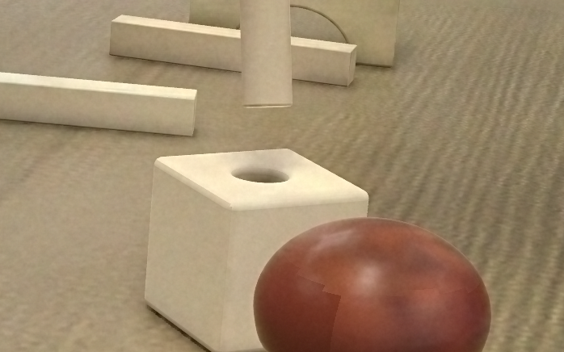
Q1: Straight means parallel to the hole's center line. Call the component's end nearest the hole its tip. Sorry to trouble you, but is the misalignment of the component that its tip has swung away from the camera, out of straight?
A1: No
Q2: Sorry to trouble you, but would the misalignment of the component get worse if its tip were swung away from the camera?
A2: No
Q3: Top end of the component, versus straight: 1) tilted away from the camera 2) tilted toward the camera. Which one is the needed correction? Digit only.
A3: 2
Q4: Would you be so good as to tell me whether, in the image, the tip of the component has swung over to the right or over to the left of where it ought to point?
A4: It has swung 7° over to the right.
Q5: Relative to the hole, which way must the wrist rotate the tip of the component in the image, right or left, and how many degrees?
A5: Left, 7 degrees
